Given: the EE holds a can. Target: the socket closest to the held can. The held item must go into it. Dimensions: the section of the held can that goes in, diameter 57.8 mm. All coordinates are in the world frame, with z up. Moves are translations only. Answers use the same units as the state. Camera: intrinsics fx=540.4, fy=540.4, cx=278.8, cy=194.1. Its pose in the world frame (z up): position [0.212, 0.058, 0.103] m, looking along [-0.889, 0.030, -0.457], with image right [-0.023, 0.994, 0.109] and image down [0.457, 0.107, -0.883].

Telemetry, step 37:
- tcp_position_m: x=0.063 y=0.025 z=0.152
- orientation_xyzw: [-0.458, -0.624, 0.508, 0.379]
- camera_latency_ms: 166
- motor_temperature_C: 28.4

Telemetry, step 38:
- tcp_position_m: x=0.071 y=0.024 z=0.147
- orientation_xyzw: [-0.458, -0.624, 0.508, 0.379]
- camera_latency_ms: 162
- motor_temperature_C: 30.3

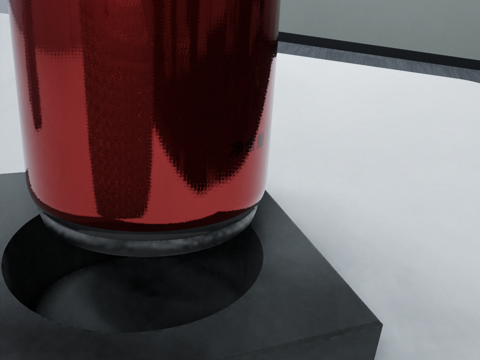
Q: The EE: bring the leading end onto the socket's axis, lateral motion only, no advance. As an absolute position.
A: x=0.082 y=0.023 z=0.147
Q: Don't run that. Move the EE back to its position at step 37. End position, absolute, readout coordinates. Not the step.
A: x=0.063 y=0.025 z=0.152
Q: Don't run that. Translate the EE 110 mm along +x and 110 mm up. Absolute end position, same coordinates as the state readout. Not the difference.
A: x=0.181 y=0.024 z=0.257
